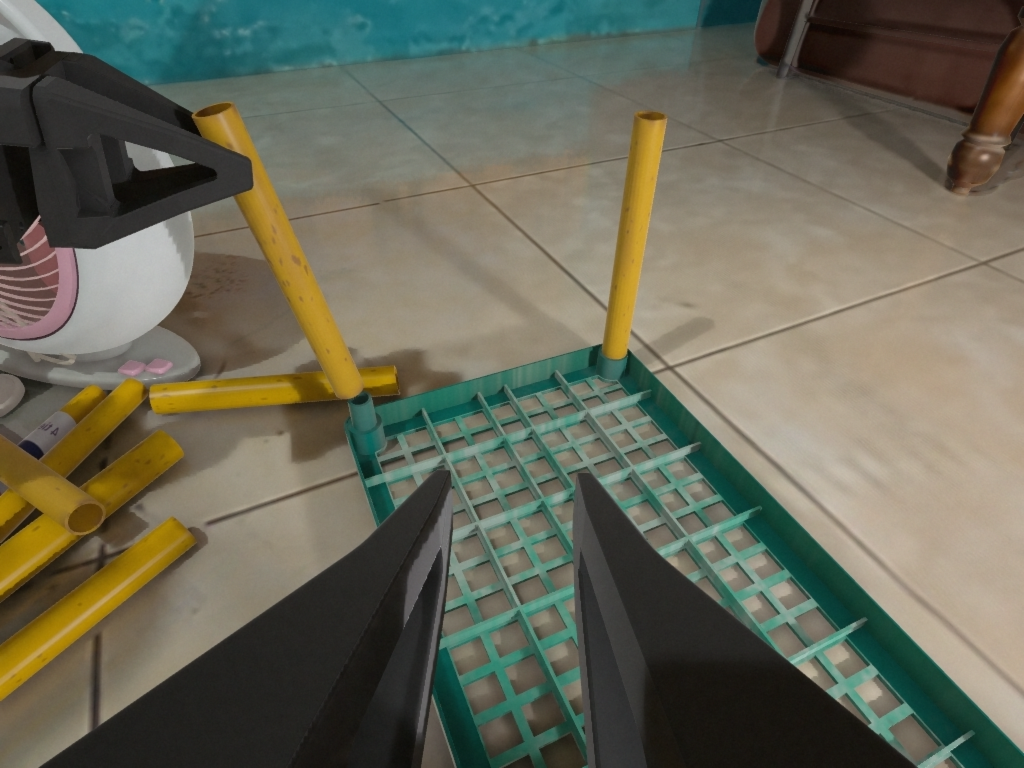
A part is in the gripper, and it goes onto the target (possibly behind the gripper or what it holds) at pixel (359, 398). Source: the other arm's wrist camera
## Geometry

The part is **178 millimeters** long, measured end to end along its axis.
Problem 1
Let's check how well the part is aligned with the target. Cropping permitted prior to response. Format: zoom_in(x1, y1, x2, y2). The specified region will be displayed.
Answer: zoom_in(300, 310, 420, 430)
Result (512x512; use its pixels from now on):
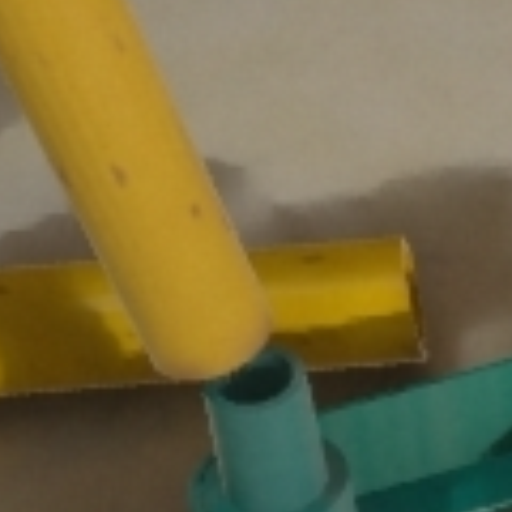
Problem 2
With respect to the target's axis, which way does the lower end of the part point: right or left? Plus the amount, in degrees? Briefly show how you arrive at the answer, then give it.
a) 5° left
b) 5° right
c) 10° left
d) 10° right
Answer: Lower end at (211, 335)
50 mm back along its center line: (88, 83)
If it were straight, that would be at (152, 69)
The difference has a component of 65.7 px left
At about 7.37 px/mm, that's 65.7 / 7.37 = 8.9 mm
Its back end leans asin(8.9 / 50) = 10° that way, so its lower end points right
So: d
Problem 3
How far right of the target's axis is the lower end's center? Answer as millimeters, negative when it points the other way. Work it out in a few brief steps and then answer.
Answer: Lower end at (211, 335), target at (253, 378)
Gap along the axis ≈ 4.8 mm
Pushed straight on, it lands at (217, 359)
Its miss has a component of 31.9 px left
Scale that way ≈ 6.67 px/mm
Offset = 31.9 / 6.67 = 4.8 mm
So: -4.8
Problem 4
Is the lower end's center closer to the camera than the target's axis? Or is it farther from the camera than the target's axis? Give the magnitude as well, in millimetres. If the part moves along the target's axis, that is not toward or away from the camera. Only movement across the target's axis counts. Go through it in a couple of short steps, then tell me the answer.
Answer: Lower end at (211, 335), target at (253, 378)
Gap along the axis ≈ 4.8 mm
Pushed straight on, it lands at (217, 359)
Its miss has a component of 26.3 px farther from the camera
Scale that way ≈ 4.19 px/mm
Offset = 26.3 / 4.19 = 6.3 mm
So: farther, 6.3 mm
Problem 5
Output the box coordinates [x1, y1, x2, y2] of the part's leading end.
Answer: [150, 291, 273, 381]
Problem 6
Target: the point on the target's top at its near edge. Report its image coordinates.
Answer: (261, 411)
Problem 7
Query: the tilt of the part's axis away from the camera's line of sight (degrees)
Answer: 52°
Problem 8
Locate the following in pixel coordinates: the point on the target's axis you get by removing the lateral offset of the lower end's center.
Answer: (248, 354)
